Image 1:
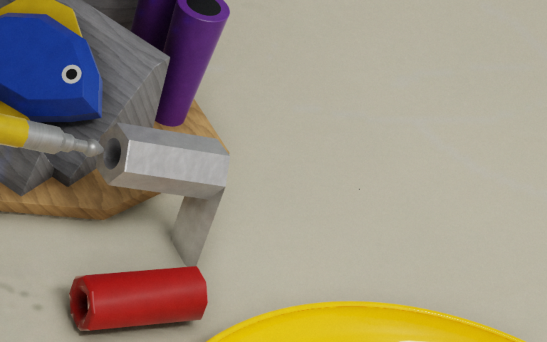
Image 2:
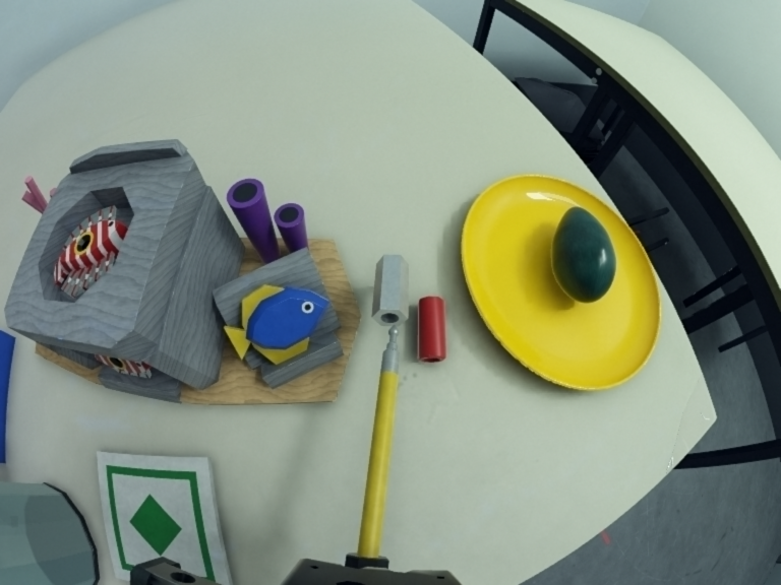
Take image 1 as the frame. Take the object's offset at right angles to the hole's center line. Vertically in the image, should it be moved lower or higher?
Lower
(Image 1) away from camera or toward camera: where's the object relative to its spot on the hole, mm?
toward camera, 3.8 mm
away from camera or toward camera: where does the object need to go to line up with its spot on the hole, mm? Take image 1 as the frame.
away from camera, 3.8 mm
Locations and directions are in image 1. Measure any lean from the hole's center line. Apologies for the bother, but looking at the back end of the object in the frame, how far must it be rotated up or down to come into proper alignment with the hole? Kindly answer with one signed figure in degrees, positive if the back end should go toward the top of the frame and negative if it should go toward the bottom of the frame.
-3°
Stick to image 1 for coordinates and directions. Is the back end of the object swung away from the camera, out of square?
Yes
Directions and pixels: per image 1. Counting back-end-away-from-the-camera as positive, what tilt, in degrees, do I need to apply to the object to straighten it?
-2 degrees
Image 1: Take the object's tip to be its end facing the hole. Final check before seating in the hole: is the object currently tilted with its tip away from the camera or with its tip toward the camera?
It is tilted with its tip 2° toward the camera.
